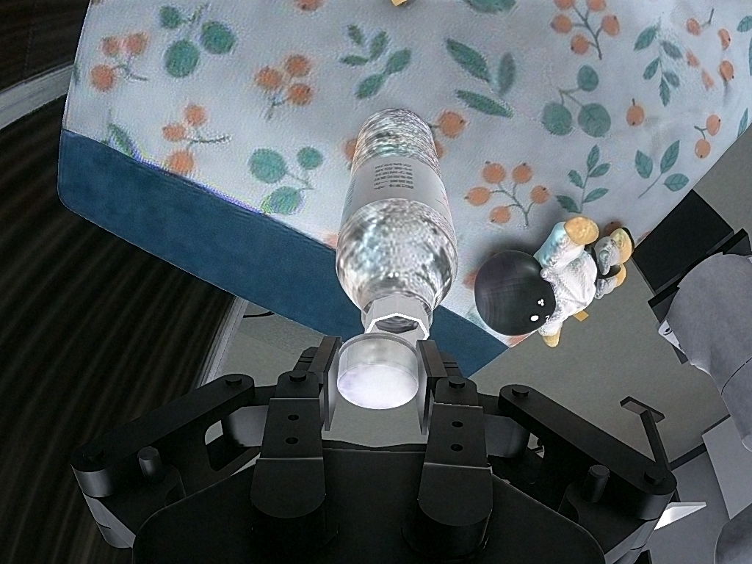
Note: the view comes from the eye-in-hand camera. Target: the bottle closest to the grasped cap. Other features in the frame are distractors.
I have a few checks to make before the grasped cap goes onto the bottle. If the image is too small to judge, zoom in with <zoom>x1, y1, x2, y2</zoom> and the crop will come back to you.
<zoom>310, 290, 480, 460</zoom>
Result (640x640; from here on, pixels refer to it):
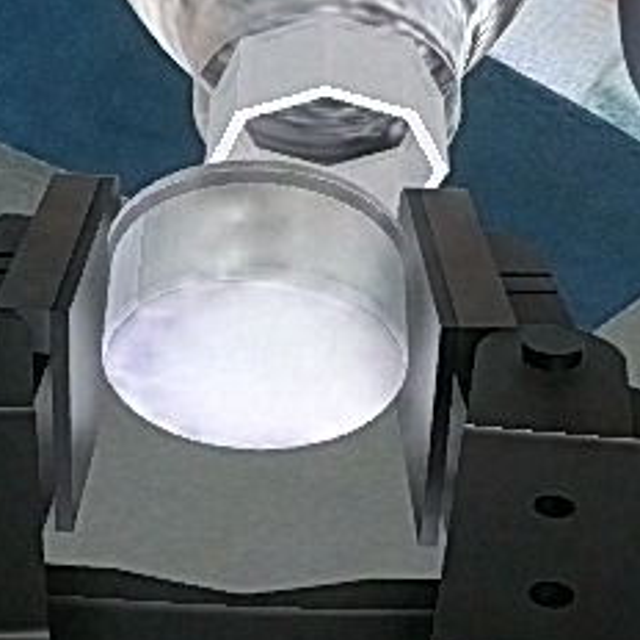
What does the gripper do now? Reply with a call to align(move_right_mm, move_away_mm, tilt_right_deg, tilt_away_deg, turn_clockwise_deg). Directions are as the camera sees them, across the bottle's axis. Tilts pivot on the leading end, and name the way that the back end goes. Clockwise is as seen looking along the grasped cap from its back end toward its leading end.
align(7.0, -2.7, 0, 2, 0)
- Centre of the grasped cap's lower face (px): (257, 262)
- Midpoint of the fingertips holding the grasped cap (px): (255, 290)
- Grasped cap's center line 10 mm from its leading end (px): (254, 340)
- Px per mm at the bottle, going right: 9.4
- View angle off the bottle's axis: 49.1°
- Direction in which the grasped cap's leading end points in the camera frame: [0.03, -0.64, 0.77]
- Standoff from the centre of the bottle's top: 10.2 mm
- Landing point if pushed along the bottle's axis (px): (260, 186)
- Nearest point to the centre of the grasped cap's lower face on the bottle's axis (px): (326, 247)
